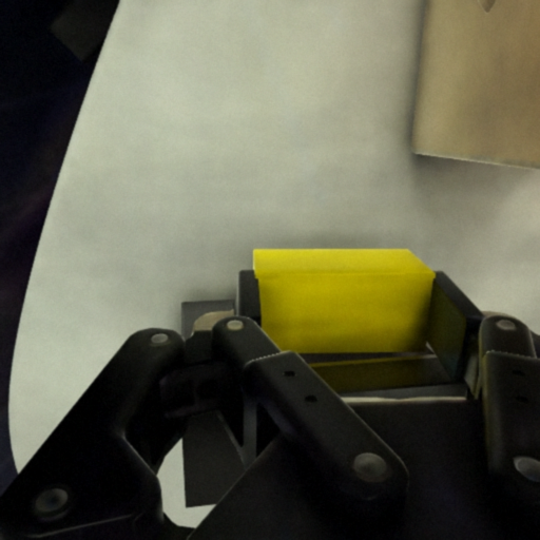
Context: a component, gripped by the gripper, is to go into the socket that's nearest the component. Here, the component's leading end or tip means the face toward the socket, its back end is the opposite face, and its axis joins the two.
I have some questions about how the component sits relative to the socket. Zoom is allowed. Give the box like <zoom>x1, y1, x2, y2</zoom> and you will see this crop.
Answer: <zoom>190, 120, 510, 440</zoom>
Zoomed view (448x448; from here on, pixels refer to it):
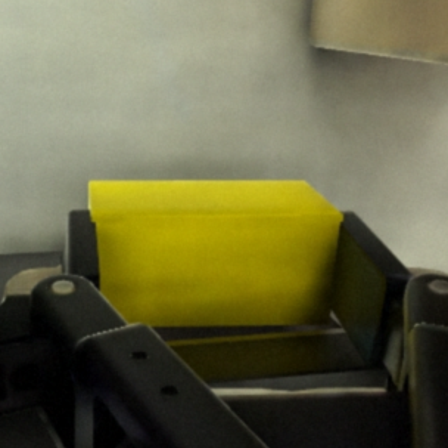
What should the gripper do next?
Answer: Turn the component 7 deg counterclockwise, as seen from its back end. Then push it straight in.
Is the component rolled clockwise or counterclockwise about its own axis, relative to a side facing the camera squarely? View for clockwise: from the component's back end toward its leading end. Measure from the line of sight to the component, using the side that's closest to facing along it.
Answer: Counterclockwise
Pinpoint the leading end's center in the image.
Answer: (201, 300)
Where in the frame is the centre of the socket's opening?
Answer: (201, 308)
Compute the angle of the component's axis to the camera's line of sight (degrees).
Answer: 64
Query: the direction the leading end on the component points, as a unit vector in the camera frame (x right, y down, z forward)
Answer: [-0.01, 0.95, 0.32]
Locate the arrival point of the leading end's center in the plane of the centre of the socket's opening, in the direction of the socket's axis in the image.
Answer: (200, 307)
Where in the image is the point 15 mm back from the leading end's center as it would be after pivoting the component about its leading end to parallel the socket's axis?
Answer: (203, 247)
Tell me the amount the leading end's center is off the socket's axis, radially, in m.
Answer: 0.0004
